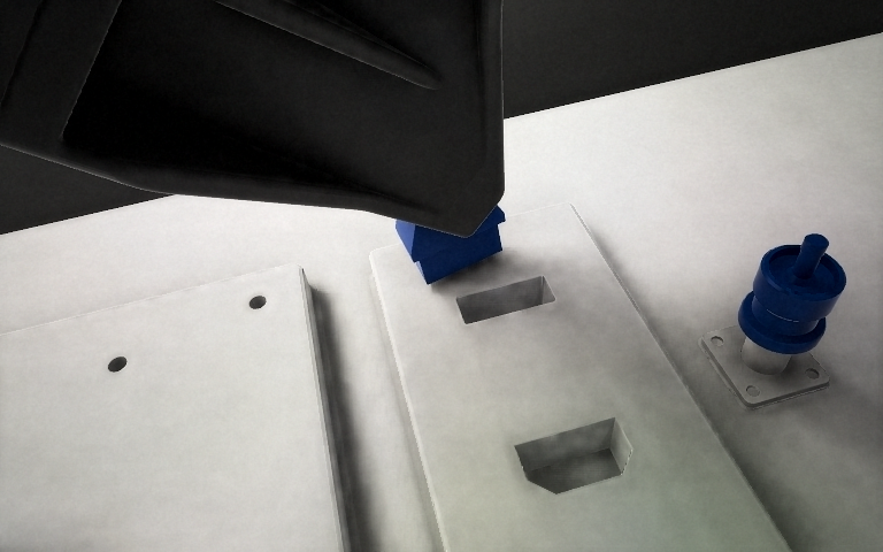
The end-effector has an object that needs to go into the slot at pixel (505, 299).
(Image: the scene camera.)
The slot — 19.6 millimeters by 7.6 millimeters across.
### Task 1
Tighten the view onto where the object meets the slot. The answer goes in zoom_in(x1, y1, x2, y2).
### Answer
zoom_in(370, 170, 650, 450)
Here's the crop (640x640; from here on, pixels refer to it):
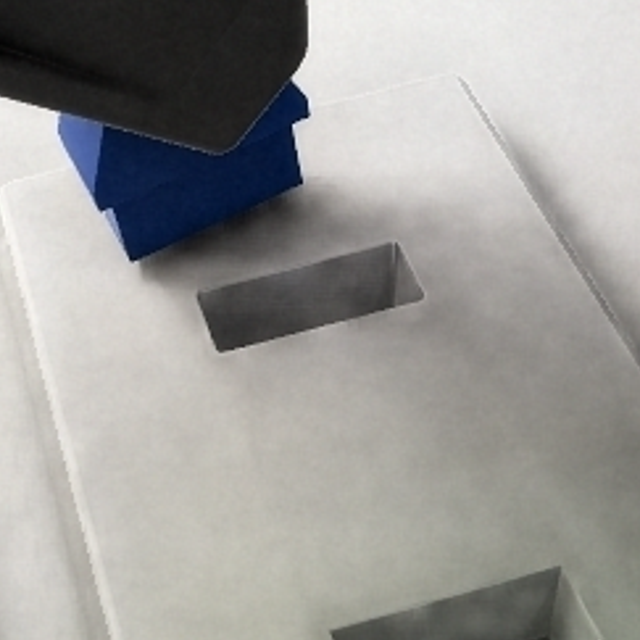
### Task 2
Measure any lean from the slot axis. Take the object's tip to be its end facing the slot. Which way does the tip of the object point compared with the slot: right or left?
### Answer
Right
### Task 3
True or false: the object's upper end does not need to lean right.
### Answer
false
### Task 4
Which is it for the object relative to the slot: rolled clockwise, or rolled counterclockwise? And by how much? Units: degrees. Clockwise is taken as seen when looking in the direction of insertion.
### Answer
Counterclockwise, 8°
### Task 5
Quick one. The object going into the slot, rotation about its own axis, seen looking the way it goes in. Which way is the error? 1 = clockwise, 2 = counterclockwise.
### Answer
2
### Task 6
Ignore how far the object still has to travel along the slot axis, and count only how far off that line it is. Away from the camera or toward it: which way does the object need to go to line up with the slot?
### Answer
toward
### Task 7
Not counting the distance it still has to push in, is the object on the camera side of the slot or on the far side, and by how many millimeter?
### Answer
On the far side, 10.5 mm.
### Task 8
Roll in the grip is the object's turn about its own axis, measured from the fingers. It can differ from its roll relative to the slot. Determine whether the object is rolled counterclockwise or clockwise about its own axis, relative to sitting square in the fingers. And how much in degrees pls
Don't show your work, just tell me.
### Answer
0°
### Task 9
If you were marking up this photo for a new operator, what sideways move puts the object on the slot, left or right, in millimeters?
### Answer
Right, 9.2 mm
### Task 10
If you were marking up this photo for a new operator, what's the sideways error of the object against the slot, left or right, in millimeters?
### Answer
Left, 9.2 mm
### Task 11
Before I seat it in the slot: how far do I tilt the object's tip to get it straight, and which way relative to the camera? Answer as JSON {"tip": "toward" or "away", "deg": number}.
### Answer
{"tip": "toward", "deg": 3}
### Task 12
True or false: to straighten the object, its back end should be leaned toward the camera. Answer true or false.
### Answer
false
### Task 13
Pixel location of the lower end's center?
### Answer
(204, 200)
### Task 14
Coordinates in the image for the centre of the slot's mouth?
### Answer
(309, 295)
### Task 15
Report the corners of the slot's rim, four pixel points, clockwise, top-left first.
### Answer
(195, 292), (396, 240), (426, 298), (218, 353)
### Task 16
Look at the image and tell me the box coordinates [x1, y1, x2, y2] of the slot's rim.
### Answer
[195, 240, 426, 353]
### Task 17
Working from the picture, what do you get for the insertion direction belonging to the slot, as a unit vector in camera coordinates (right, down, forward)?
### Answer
[0.09, 0.68, 0.72]
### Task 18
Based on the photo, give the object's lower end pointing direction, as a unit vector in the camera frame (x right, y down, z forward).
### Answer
[0.20, 0.63, 0.75]
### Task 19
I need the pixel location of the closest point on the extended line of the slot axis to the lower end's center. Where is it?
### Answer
(309, 276)
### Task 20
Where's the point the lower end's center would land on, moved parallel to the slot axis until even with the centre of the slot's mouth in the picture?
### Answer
(206, 219)
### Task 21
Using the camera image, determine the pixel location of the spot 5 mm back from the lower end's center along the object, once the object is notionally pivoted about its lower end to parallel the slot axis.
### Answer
(200, 162)
